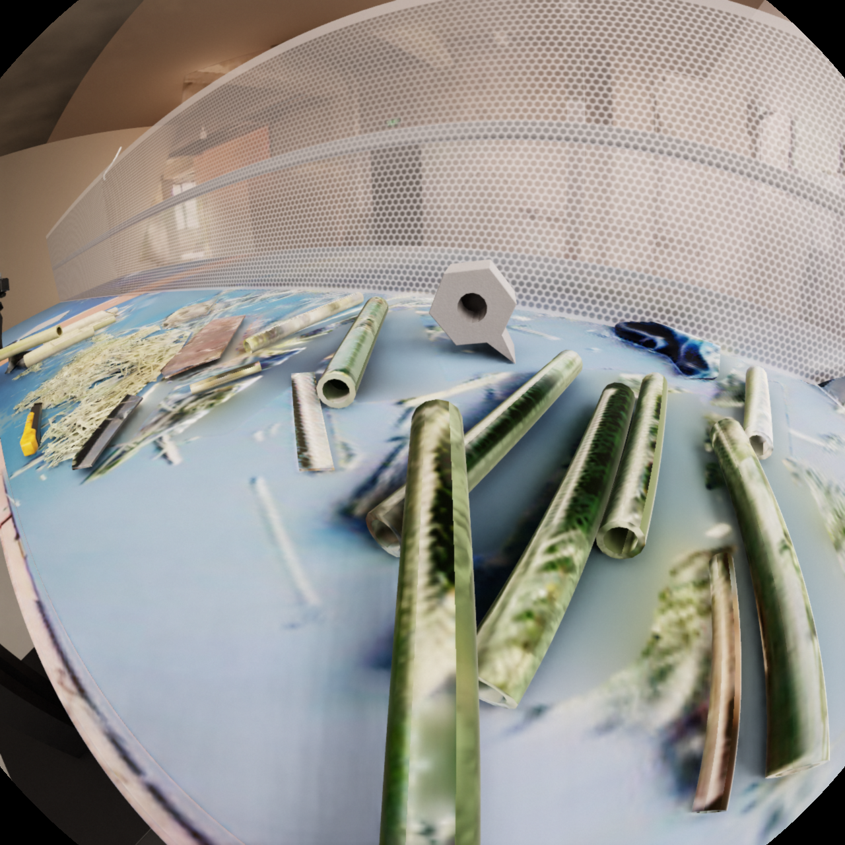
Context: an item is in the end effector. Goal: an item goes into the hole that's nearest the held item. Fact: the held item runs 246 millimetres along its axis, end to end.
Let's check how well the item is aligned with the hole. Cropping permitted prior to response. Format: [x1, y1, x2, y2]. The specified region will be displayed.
[280, 290, 660, 670]
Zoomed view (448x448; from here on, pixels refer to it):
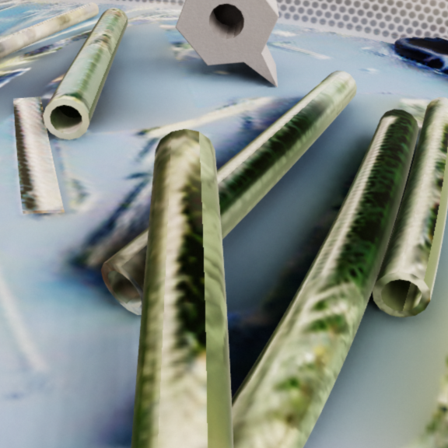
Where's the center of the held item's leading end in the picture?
(185, 154)
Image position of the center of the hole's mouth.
(226, 21)
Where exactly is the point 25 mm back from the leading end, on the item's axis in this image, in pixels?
(185, 197)
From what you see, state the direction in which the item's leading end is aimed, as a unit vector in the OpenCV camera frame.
[0.03, -0.62, 0.79]
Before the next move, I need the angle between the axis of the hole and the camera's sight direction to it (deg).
16
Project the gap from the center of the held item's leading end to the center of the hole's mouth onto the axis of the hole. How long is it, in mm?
Can't tell exactly from this far: probably 153 to 188 mm. A closer look would help.
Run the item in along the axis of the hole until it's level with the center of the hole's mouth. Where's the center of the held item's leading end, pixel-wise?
(220, 27)
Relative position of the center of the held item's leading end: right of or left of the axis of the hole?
Left
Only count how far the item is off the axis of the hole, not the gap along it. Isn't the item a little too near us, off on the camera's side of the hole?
No
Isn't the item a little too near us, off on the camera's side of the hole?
No
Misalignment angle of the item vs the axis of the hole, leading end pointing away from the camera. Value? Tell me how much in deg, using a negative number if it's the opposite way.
-3
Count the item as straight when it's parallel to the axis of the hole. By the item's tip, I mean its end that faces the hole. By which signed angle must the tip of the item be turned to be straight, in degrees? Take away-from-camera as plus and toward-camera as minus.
+3°
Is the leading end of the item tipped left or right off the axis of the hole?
Left
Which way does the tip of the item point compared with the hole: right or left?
Left
